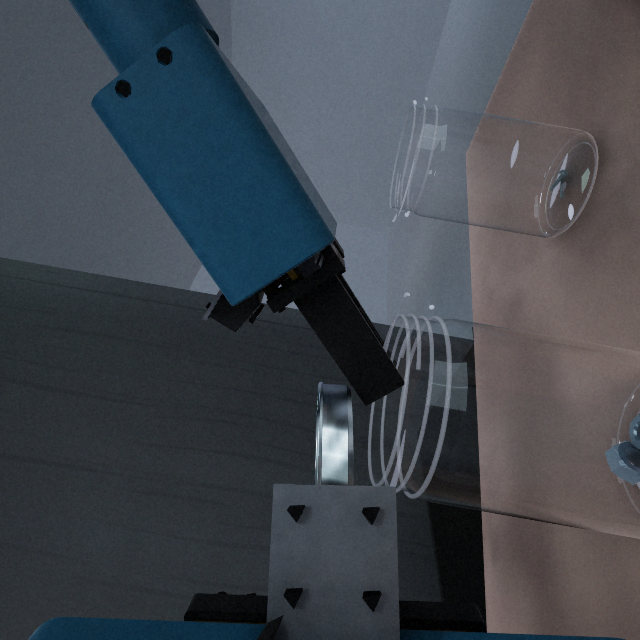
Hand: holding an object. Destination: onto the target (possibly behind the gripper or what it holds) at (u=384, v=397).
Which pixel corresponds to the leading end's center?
(349, 470)

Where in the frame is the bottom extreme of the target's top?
(372, 487)

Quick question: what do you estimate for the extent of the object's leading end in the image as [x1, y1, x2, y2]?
[346, 386, 353, 566]

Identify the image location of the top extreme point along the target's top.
(396, 315)

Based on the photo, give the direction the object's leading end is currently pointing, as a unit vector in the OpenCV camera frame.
[1.00, 0.01, -0.03]

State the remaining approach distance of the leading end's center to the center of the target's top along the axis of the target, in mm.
8.9 mm

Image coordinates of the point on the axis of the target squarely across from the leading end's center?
(365, 394)

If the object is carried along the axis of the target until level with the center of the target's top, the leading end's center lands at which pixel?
(367, 473)

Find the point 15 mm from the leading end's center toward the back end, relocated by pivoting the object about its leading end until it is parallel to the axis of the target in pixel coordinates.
(318, 465)

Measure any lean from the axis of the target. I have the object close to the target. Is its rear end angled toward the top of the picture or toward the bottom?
Bottom

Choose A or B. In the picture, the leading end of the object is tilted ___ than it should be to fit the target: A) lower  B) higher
B

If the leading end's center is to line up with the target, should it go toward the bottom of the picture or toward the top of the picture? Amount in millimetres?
up, 35.6 mm

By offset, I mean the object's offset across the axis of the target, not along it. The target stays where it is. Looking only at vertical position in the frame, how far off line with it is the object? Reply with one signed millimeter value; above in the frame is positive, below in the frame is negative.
-35.6 mm

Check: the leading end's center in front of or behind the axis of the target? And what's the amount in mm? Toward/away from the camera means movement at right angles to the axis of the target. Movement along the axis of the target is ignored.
Hard to tell from this view: probably between 16.0 mm behind and 27.0 mm behind. I'd look again from closer, or from another side.

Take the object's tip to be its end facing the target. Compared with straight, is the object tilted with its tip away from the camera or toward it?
It's tilted with its tip toward the camera.

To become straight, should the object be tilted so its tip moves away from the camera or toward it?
It should be tilted so its tip moves away from the camera.
